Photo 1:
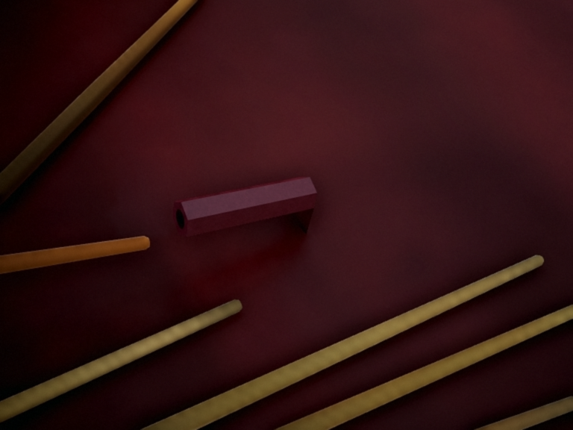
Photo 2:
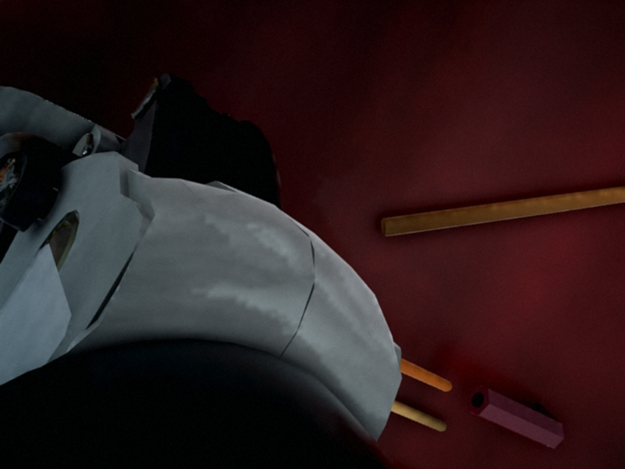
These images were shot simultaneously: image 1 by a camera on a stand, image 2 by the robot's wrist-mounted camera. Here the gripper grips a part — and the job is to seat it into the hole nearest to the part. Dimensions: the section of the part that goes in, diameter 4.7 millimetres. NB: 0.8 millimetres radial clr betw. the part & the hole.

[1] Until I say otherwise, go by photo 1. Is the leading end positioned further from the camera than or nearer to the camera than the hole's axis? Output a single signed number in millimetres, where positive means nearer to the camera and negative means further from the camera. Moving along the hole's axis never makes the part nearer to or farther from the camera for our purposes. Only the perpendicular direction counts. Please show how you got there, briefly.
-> Photo 1: leading end at (148, 242), hole at (180, 219)
Photo 2: leading end at (448, 387), hole at (477, 399)
Let g be the gap along the axis, d the offset away from photo 1's camera, and s the offset downward in photo 1
s ≈ 5.0 mm
In photo 1 it looks 11.1 mm out along the axis: 0.93 g + 0.36 d = 11.1
In photo 2 it looks 0.2 mm across the axis (down is positive): -0.74 d + 0.68 s = 0.2
Solving: g = 10.3 mm, d = 4.3 mm
Answer: -4.3
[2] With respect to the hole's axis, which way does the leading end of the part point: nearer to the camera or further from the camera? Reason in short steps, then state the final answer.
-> If it were straight, the part would be seen about 72° from end-on
It's seen about 69° from end-on
Its tail end leans 72 - 69 = 3° nearer to the camera, so its leading end points further from the camera
Answer: Further
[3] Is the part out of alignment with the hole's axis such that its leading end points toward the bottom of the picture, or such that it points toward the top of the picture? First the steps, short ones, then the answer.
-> Leading end at (148, 242)
30 mm back along its center line: (48, 257)
If it were straight, that would be at (48, 264)
The difference has a component of 7.0 px toward the top of the picture
At about 3.5 px/mm, that's 7.0 / 3.5 = 2.0 mm
Its tail end leans asin(2.0 / 30) = 4° that way, so its leading end points toward the bottom of the picture
Answer: Down
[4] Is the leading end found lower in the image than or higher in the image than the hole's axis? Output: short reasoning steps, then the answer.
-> Leading end at (148, 242), hole at (180, 219)
Gap along the axis ≈ 10.3 mm
Pushed straight in, it lands at (178, 235)
Its miss has a component of 15.7 px toward the bottom of the picture
Scale that way ≈ 3.17 px/mm
Offset = 15.7 / 3.17 = 5.0 mm
Answer: Lower
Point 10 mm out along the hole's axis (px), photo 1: (149, 225)
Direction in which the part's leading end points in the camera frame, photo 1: [0.82, -0.12, 0.55]
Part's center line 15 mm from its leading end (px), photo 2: (424, 375)
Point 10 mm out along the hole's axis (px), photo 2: (460, 392)
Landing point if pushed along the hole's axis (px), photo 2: (466, 395)
